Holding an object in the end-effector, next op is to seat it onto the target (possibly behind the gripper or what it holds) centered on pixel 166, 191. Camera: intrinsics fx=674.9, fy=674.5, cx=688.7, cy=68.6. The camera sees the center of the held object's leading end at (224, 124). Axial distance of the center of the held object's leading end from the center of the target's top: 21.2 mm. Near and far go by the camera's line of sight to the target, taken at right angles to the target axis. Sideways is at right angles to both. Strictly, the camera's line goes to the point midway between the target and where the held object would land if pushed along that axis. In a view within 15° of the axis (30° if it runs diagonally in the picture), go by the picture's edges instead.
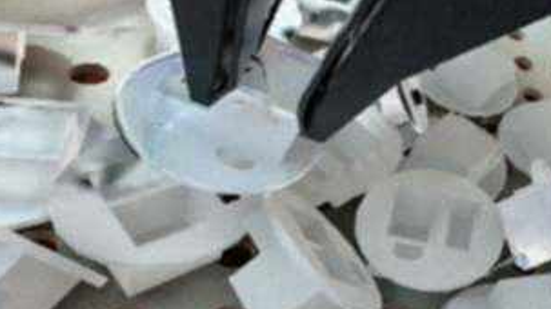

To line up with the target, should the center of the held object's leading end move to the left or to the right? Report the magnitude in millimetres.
7.2 mm left

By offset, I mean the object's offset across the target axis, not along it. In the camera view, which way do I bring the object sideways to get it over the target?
To the left

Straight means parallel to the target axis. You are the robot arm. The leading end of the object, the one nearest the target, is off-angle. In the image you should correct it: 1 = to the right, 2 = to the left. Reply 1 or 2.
1

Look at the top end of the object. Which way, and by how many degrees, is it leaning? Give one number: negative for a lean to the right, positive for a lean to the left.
-12°
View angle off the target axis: 39 degrees
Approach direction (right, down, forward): [-0.48, 0.73, 0.50]
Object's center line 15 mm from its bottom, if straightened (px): (236, 66)
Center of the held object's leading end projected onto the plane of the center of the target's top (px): (210, 196)
